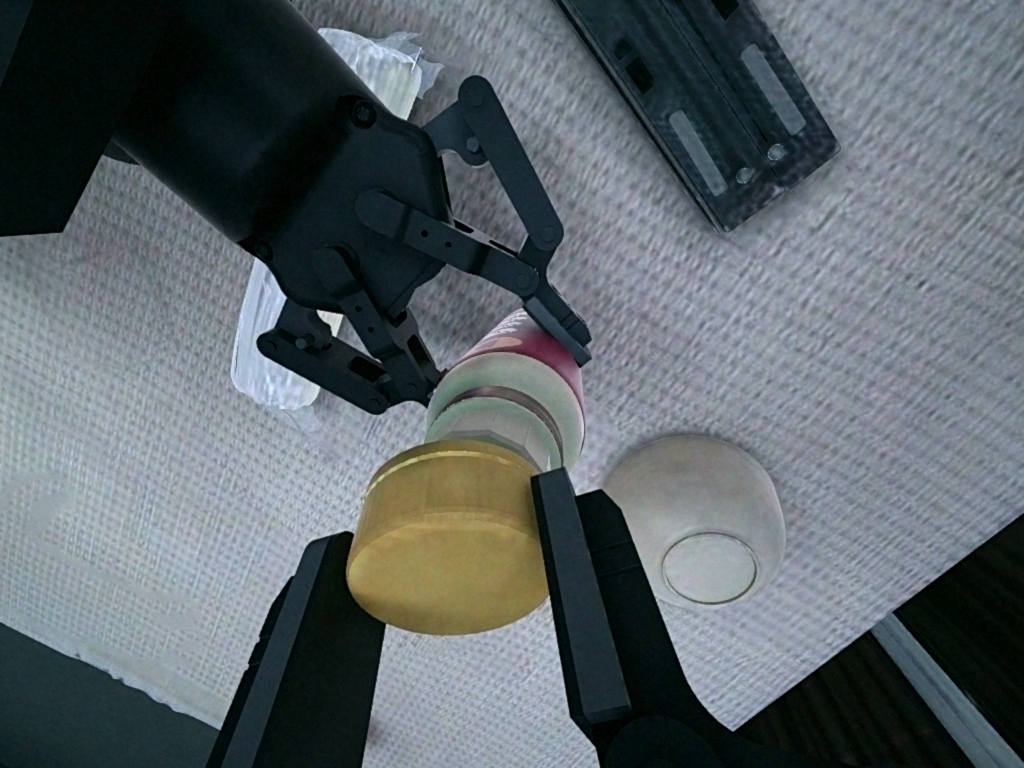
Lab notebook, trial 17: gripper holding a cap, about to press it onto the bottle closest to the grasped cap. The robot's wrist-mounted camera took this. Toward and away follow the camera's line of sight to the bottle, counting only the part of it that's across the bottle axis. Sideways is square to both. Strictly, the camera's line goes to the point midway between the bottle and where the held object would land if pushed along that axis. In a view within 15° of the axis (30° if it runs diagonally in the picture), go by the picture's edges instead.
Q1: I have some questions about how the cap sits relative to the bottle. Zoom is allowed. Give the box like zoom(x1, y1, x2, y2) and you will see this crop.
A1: zoom(330, 390, 590, 650)
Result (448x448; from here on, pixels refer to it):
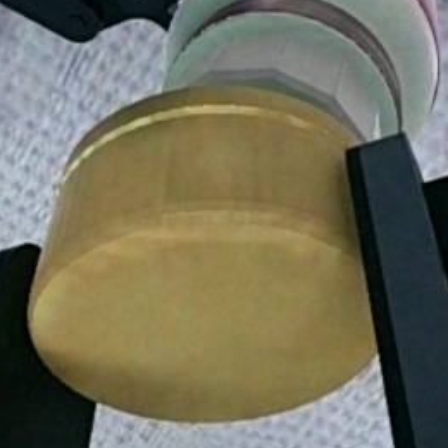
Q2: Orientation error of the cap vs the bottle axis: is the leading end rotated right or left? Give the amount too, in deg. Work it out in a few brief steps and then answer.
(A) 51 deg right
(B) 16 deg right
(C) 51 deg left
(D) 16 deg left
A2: Leading end at [221, 201]
10 mm back along its center line: [218, 271]
If it were straight, that would be at [198, 254]
The difference has a component of 24.5 px right
At about 8.67 px/mm, that's 24.5 / 8.67 = 2.8 mm
Its back end leans asin(2.8 / 10) = 16° that way, so its leading end points left
Answer: D
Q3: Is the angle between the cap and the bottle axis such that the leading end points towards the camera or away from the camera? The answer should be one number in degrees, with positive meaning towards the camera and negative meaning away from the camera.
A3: 10
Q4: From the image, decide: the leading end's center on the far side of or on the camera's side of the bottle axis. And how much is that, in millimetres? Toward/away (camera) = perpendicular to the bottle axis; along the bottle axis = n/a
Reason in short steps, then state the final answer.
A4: Leading end at [221, 201], bottle at [257, 179]
Gap along the axis ≈ 8.2 mm
Pushed straight on, it lands at [237, 166]
Its miss has a component of 4.5 px towards the camera
Scale that way ≈ 6.04 px/mm
Offset = 4.5 / 6.04 = 0.7 mm
Answer: 0.7 mm to the camera's side
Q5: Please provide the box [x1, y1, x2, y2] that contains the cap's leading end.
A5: [61, 83, 375, 293]
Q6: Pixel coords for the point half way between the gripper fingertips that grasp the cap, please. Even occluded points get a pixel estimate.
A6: [212, 279]
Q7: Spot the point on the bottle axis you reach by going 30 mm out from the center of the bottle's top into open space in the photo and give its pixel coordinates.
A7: [192, 353]
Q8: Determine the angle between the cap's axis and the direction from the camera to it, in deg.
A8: 51
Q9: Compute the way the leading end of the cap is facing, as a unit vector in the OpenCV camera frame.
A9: [-0.07, -0.55, 0.83]
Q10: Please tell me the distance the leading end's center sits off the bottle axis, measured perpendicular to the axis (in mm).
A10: 3.4
